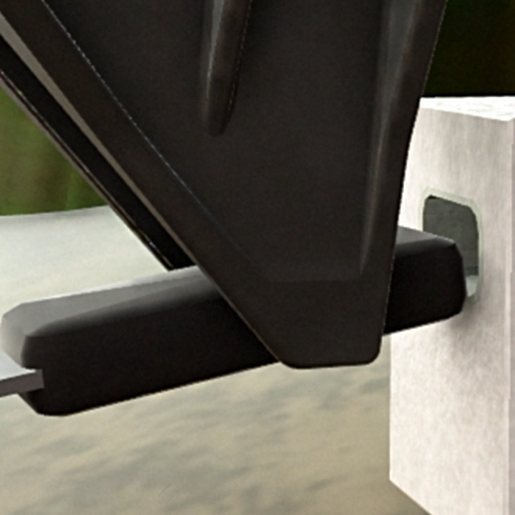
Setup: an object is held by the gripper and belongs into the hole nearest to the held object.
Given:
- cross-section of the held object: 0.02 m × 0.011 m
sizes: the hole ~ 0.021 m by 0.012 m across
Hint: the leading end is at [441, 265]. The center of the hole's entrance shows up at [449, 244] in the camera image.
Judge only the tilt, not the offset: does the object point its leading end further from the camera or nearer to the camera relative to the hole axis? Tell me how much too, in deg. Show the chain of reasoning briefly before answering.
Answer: If it were straight, the object would be seen about 69° from end-on
It's seen about 65° from end-on
Its rear end leans 69 - 65 = 4° nearer to the camera, so its leading end points further from the camera
Final answer: further, 4 degrees
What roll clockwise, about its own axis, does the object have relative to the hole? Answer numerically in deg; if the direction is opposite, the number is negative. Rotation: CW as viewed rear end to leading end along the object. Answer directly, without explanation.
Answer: +1
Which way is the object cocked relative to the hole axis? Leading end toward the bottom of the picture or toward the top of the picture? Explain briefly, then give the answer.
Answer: Leading end at [441, 265]
50 mm back along its center line: [63, 353]
If it were straight, that would be at [52, 291]
The difference has a component of 62.0 px toward the bottom of the picture
At about 8.46 px/mm, that's 62.0 / 8.46 = 7.3 mm
Its rear end leans asin(7.3 / 50) = 8° that way, so its leading end points toward the top of the picture
Final answer: up
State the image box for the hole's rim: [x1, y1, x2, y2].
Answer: [421, 195, 478, 296]
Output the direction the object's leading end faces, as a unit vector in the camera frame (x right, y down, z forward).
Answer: [0.84, -0.15, 0.53]
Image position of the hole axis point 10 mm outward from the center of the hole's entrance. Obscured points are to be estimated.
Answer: [379, 248]
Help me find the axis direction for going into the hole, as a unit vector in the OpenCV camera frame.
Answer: [0.89, -0.01, 0.45]
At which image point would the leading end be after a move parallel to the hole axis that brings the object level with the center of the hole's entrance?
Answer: [454, 265]
